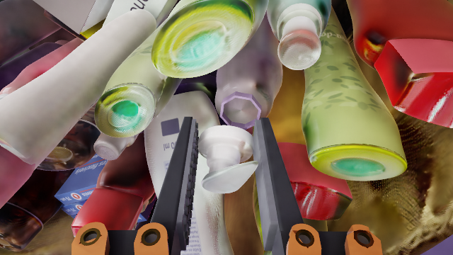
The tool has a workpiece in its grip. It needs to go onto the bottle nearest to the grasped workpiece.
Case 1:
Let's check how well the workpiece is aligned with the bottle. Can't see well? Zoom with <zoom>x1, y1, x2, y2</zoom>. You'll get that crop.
<zoom>150, 70, 310, 230</zoom>
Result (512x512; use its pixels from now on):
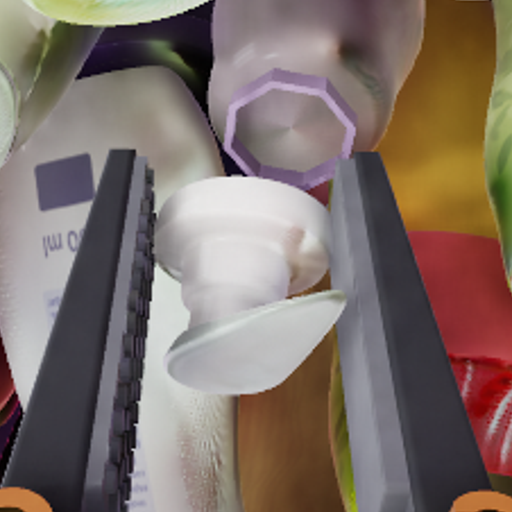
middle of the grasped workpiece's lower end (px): x=246, y=223
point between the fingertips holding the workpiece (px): x=243, y=205
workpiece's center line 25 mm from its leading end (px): x=235, y=354
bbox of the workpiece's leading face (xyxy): [159, 171, 335, 267]
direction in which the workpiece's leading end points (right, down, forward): [0.07, -0.81, 0.57]
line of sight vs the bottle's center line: 36°
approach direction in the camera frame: [0.14, -0.61, 0.78]
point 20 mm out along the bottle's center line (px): x=276, y=203
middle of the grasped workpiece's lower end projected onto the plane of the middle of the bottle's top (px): x=262, y=148
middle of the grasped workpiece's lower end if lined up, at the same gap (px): x=274, y=213
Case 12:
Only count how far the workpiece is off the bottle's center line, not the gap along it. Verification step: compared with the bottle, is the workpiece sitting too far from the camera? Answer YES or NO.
YES
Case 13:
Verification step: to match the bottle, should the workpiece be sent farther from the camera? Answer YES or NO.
NO
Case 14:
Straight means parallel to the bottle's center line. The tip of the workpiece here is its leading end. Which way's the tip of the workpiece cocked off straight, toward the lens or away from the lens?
Toward
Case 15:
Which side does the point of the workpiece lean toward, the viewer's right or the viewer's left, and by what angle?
The viewer's left, 6°
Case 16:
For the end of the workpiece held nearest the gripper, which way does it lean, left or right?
right
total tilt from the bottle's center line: 17°
